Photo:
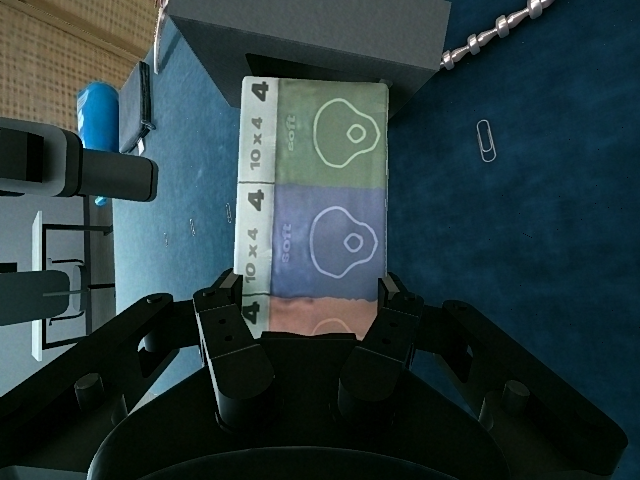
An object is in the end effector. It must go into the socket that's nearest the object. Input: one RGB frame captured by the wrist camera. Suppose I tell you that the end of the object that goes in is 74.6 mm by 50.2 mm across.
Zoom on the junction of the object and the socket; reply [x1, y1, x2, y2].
[80, 0, 460, 380]
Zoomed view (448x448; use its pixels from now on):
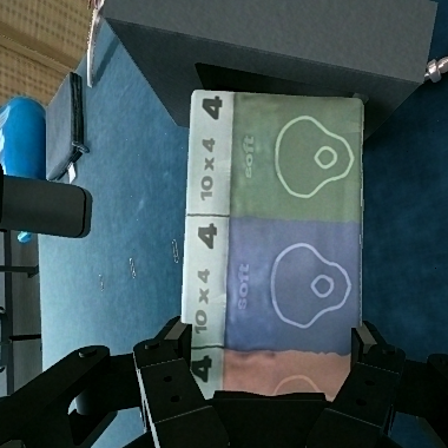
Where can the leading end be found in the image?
(277, 121)
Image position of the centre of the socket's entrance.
(280, 106)
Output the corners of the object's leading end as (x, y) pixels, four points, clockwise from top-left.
(192, 86), (363, 94), (339, 147), (214, 142)
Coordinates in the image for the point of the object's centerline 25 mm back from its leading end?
(275, 171)
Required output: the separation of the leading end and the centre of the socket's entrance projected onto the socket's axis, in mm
9.7
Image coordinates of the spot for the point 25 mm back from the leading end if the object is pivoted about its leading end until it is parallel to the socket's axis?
(270, 172)
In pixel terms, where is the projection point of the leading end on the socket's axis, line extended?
(277, 125)
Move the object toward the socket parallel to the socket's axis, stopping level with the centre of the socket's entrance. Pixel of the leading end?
(280, 101)
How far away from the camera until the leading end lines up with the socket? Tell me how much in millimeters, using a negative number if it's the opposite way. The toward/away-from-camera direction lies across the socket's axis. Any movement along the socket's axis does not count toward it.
4.9
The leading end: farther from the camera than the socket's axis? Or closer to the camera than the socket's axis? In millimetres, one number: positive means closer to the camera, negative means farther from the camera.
4.9
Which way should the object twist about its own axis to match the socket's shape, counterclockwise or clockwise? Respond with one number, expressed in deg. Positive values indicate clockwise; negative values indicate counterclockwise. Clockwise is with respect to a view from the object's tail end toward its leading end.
4
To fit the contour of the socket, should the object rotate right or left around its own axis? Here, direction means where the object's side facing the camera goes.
right
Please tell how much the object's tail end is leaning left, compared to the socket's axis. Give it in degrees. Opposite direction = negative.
-6
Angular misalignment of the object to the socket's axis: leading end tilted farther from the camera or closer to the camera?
farther
